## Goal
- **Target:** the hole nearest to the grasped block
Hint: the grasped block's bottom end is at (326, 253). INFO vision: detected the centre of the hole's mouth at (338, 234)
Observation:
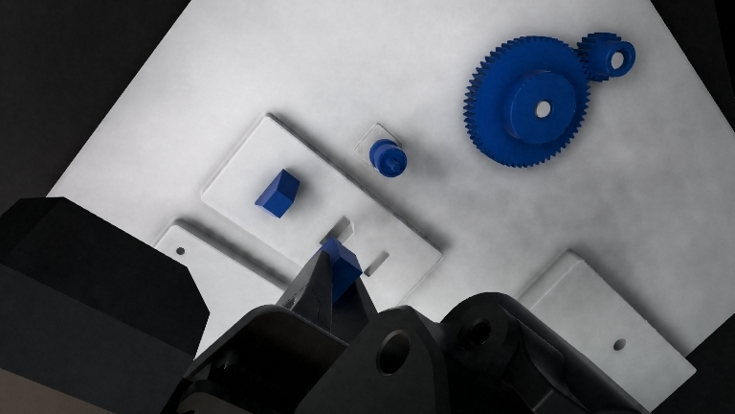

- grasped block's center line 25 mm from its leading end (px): (334, 282)
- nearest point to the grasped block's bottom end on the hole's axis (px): (345, 253)
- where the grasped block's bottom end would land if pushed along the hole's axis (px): (321, 235)
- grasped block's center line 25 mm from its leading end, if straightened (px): (333, 282)
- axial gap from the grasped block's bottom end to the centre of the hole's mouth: 19.5 mm
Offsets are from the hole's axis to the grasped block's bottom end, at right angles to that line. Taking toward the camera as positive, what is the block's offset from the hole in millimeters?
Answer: 2.6 mm
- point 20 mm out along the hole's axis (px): (345, 253)
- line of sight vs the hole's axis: 27 deg
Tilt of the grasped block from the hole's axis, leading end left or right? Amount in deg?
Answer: left, 1 deg
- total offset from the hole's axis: 8.7 mm
